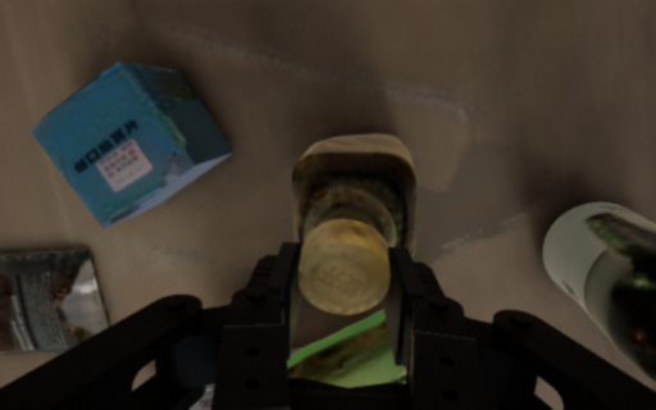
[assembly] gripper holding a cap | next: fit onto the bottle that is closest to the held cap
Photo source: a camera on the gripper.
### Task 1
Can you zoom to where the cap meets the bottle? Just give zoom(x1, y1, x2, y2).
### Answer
zoom(250, 190, 390, 330)
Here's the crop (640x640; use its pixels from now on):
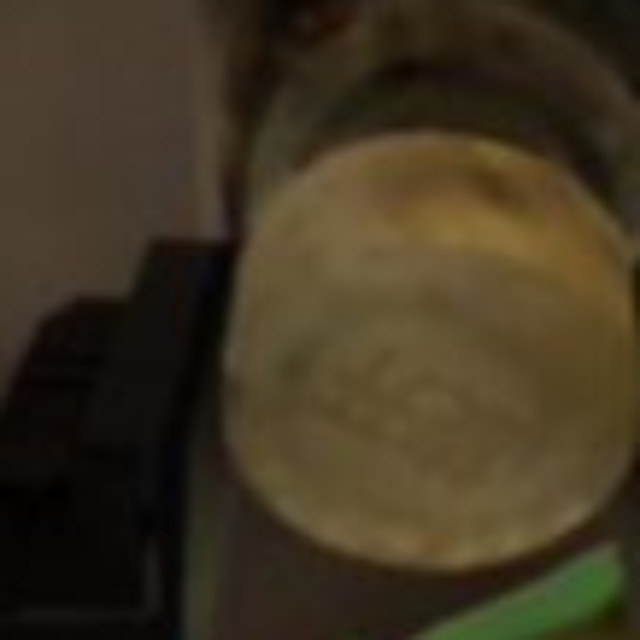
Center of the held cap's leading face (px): (434, 295)
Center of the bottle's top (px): (437, 263)
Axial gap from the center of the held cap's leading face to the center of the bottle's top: 6.6 mm
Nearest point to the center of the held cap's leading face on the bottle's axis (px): (431, 290)
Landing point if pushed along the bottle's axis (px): (441, 268)
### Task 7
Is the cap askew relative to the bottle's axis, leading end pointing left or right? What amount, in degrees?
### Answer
9 degrees left
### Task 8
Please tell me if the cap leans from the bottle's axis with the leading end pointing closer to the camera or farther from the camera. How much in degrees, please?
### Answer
14 degrees closer
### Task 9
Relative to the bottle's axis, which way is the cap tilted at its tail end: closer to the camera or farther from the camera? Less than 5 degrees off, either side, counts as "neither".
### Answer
Farther
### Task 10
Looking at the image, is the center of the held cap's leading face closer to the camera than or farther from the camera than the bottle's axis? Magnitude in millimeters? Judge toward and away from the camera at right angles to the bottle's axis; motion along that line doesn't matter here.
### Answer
0.3 mm farther
